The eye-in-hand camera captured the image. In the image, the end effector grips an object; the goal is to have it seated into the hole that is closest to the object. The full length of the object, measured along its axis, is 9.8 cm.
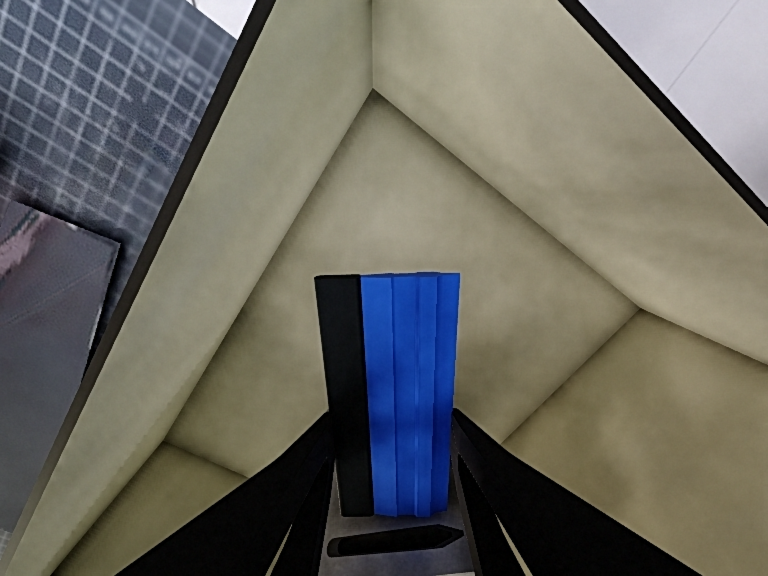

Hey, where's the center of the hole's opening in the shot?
(394, 540)
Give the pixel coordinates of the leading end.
(393, 510)
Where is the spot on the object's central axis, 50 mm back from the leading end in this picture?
(390, 408)
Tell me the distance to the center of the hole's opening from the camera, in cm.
14.6 cm
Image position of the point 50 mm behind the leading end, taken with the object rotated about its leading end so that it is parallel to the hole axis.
(370, 410)
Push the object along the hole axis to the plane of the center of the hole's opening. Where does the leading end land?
(394, 516)
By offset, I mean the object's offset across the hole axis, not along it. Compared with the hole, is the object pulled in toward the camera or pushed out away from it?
Pushed out
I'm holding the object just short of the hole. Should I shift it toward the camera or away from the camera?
I should shift it toward the camera.
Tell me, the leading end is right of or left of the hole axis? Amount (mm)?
Right, 2.3 mm
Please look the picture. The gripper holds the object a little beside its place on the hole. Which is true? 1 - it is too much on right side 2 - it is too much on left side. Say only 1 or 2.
1
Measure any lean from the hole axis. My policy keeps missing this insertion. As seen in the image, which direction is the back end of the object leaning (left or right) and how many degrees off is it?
Right, 8 degrees
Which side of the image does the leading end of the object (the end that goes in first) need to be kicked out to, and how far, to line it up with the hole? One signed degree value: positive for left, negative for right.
-8°
